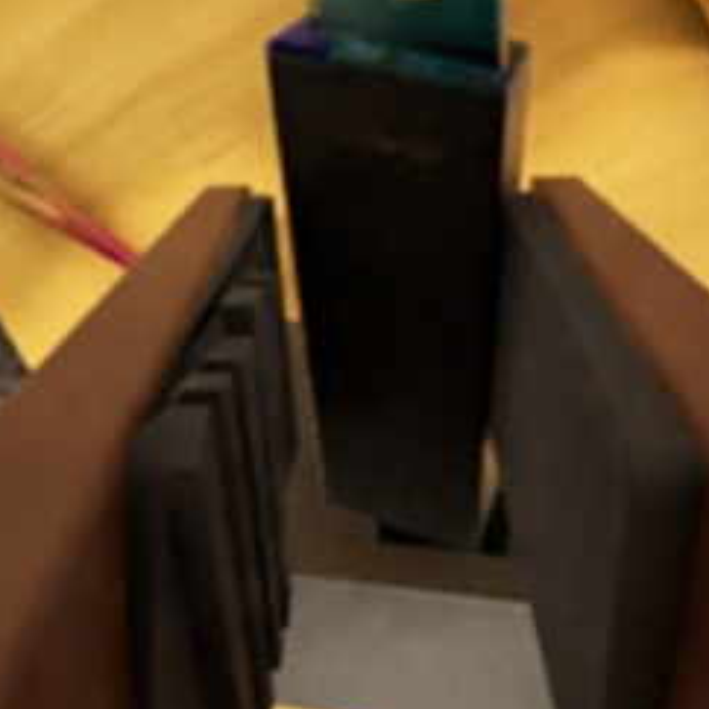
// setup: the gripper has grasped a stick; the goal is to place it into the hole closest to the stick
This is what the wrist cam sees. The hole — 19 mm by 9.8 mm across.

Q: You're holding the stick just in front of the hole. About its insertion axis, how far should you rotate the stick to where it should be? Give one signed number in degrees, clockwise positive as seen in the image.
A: -13°
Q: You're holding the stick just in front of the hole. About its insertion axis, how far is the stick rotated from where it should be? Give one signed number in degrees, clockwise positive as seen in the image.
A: +13°
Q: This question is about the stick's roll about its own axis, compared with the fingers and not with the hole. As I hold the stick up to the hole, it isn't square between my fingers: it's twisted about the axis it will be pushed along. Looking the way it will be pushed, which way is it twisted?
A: Clockwise
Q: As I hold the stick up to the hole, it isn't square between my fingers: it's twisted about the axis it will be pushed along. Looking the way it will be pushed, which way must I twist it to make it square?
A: Counterclockwise
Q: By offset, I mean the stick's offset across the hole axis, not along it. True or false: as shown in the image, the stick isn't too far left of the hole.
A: False
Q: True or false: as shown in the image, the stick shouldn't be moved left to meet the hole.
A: True
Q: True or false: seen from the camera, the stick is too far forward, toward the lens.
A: True
